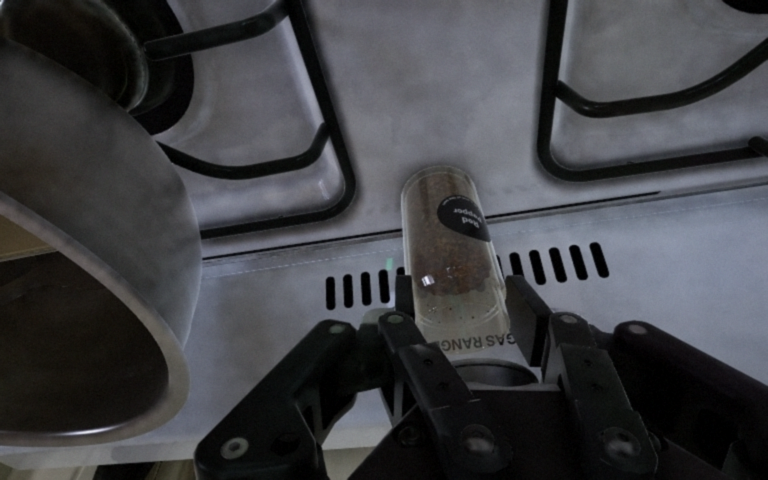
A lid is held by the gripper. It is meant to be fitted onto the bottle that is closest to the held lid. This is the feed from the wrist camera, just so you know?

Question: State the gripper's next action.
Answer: It's lined up and straight, so push it straight on.
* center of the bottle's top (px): (461, 330)
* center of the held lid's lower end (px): (472, 389)
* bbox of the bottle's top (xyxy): [413, 301, 510, 355]
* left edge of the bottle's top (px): (414, 336)
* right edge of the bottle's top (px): (510, 323)
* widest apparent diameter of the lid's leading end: 131 px
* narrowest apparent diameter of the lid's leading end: 58 px
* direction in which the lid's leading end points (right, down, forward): [0.02, -0.69, 0.73]
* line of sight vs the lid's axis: 65°
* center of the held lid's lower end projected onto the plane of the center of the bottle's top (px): (461, 330)
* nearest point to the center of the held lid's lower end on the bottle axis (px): (471, 389)
